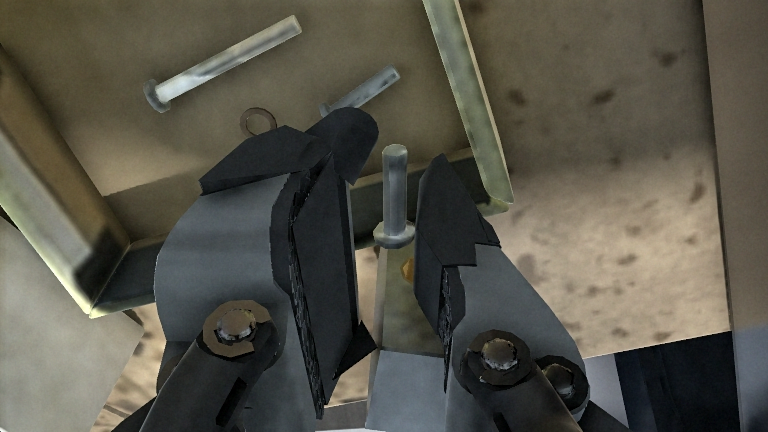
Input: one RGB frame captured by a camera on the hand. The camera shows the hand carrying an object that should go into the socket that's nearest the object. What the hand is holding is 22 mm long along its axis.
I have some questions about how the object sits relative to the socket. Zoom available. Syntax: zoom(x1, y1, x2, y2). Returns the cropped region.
zoom(240, 90, 490, 340)
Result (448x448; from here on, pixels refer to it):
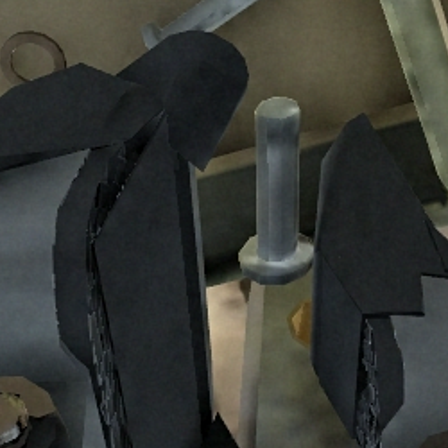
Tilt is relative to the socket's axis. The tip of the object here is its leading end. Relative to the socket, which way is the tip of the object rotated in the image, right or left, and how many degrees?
Right, 8 degrees
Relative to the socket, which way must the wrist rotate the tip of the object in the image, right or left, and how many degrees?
Left, 8 degrees
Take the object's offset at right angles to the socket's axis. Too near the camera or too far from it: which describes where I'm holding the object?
Too near the camera.
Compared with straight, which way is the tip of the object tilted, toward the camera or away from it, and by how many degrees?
Away from the camera, 7°
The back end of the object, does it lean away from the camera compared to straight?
No
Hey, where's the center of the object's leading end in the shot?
[277, 262]
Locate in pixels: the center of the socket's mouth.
[338, 325]
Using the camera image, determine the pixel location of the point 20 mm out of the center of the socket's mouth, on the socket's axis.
[368, 198]
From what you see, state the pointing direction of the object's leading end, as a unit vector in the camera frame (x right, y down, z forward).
[0.01, 0.78, 0.63]
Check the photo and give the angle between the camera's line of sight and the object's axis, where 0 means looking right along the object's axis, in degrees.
49
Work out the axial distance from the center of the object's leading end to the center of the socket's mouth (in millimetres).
10.6
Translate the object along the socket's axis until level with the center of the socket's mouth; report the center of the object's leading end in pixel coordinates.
[265, 327]
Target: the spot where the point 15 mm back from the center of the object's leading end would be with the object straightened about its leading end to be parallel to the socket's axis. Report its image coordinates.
[296, 159]
